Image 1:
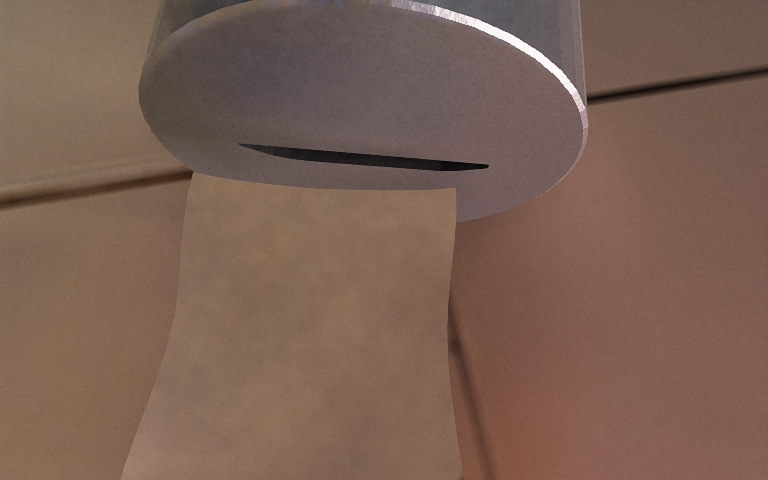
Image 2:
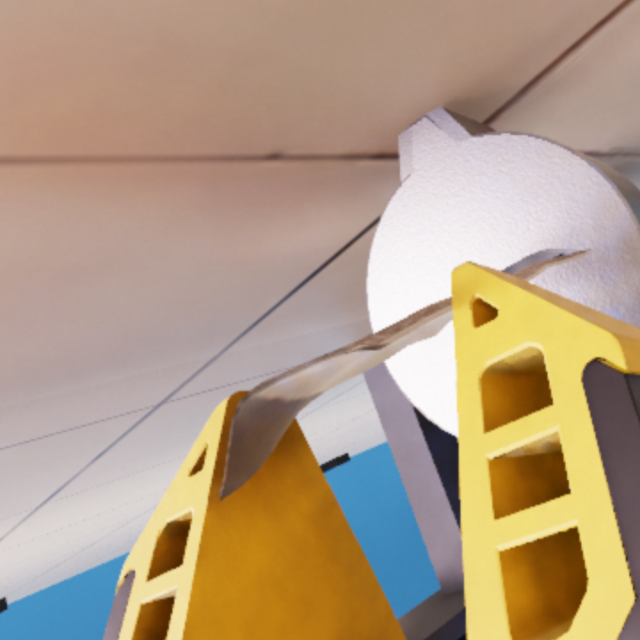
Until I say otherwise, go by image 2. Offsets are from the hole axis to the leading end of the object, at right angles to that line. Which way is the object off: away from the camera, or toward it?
toward

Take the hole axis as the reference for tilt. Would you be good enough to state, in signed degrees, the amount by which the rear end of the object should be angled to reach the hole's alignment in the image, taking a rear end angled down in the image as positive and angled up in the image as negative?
-8.0°

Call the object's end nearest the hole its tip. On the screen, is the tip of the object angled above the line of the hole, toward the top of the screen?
Yes

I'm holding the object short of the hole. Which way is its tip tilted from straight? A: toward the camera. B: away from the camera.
B

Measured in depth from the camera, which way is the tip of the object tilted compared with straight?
Away from the camera

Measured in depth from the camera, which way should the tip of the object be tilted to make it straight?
Toward the camera

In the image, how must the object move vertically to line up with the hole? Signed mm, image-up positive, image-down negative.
+1.1 mm
